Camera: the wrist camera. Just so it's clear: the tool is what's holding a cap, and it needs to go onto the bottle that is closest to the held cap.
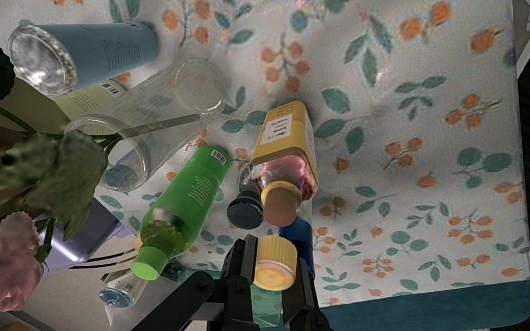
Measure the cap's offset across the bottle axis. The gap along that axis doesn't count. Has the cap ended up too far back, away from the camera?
Yes
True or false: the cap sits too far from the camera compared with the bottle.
True
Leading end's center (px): [274, 250]
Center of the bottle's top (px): [279, 214]
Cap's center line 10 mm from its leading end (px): [272, 263]
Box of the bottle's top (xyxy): [262, 201, 296, 226]
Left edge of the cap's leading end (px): [251, 247]
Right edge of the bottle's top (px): [296, 217]
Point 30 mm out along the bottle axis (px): [275, 245]
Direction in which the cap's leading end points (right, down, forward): [0.16, -0.53, 0.83]
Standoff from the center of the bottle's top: 31.7 mm
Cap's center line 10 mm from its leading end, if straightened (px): [272, 263]
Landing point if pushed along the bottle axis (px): [278, 217]
